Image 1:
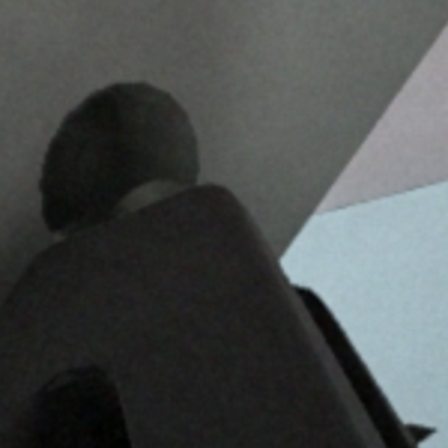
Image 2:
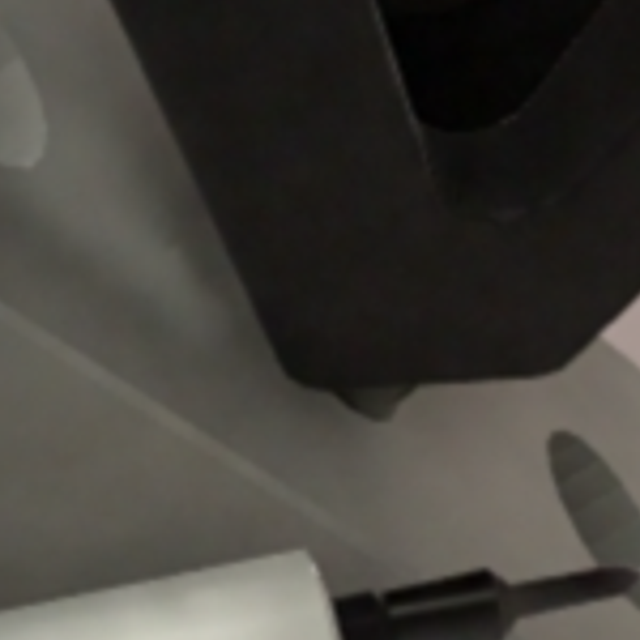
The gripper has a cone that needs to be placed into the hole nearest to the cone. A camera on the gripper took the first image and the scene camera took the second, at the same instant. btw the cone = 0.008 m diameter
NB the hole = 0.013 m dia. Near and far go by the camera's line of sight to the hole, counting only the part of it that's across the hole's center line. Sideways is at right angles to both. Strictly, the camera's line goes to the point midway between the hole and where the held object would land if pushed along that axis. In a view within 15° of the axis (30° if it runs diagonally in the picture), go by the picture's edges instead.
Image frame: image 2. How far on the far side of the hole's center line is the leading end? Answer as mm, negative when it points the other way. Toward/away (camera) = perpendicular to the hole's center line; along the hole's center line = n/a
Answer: -4
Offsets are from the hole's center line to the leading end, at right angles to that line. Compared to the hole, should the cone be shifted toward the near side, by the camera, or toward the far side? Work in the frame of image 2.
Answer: Toward the far side, 4 mm.
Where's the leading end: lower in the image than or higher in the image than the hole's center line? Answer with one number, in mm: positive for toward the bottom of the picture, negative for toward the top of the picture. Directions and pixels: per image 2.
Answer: 2
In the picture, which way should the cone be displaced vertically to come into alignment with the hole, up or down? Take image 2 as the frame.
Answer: Up
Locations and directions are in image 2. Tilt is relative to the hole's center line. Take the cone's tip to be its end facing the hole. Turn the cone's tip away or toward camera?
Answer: toward
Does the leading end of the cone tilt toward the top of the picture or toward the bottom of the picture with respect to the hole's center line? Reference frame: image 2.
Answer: Down
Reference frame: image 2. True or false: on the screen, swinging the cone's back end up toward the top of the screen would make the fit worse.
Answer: True
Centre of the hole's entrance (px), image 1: (122, 176)
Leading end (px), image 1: (151, 233)
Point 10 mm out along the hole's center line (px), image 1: (212, 212)
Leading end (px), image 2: (340, 352)
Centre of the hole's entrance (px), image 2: (325, 316)
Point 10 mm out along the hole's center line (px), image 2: (477, 218)
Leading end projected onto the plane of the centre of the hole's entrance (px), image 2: (324, 362)
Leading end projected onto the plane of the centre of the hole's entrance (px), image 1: (142, 229)
